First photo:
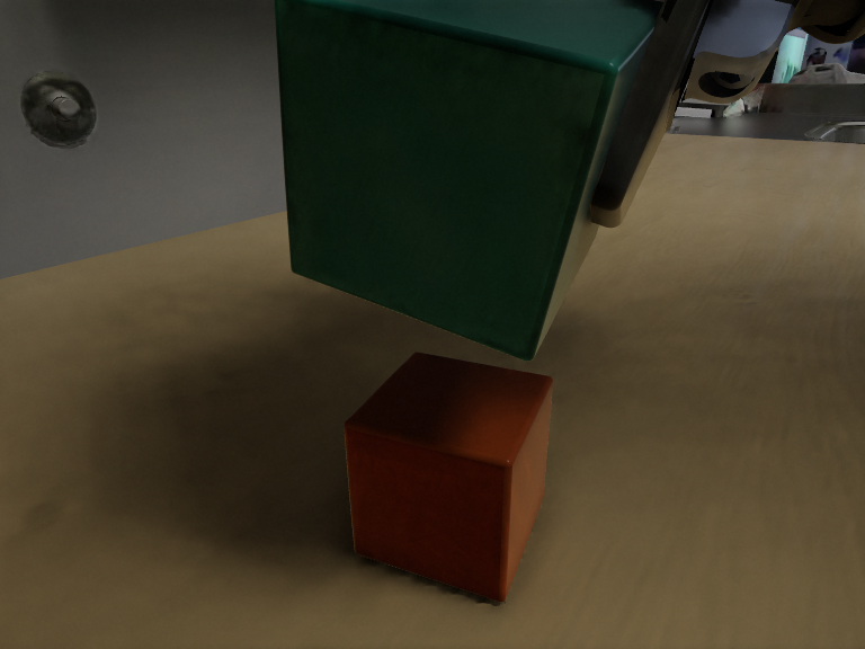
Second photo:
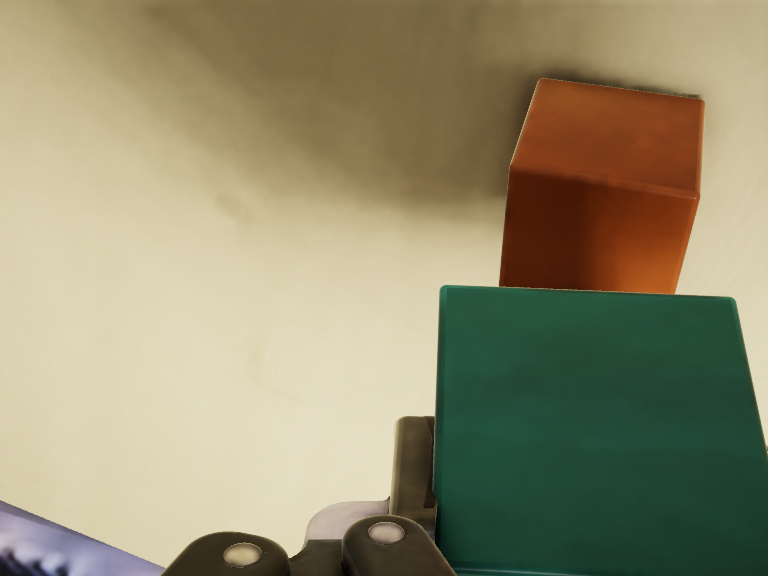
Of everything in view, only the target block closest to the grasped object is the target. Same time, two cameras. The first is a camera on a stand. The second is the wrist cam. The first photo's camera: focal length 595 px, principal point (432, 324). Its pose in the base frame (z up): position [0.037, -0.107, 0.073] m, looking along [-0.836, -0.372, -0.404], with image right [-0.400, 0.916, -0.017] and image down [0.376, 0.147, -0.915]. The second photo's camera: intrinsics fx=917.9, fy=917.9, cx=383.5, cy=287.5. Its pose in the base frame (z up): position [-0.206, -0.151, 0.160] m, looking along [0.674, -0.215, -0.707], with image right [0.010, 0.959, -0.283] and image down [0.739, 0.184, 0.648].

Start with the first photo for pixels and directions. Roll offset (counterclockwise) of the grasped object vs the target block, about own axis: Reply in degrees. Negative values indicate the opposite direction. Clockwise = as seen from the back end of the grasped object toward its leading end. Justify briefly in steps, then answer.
Across its leading end, its midline runs from (353, 222) to (568, 294)
Matched to the target block, that would run from (351, 223) to (568, 293)
So it's rolled about 1° clockwise
=> -1

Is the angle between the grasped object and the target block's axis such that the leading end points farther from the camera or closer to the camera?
Farther

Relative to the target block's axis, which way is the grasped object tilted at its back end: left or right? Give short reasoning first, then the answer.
Leading end at (454, 256)
30 mm back along its center line: (474, 118)
If it were straight, that would be at (454, 107)
The difference has a component of 19.1 px right
At about 5.32 px/mm, that's 19.1 / 5.32 = 3.6 mm
Its back end leans asin(3.6 / 30) = 7° that way, so its leading end points left
=> Right
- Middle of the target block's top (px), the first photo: (454, 396)
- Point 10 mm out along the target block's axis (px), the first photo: (454, 359)
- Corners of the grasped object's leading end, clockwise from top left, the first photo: (287, 274), (403, 181), (596, 241), (530, 366)
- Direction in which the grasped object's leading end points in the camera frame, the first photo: [-0.09, 0.77, 0.63]
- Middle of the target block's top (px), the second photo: (590, 252)
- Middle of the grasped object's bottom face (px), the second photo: (568, 362)
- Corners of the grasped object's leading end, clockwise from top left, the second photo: (439, 280), (739, 293), (671, 428), (433, 416)
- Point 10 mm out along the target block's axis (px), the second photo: (584, 282)
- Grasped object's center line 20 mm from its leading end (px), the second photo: (573, 457)
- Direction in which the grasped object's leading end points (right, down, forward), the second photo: [0.07, -0.81, 0.59]
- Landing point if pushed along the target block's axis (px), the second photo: (590, 251)
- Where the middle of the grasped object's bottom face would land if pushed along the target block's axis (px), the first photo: (455, 395)
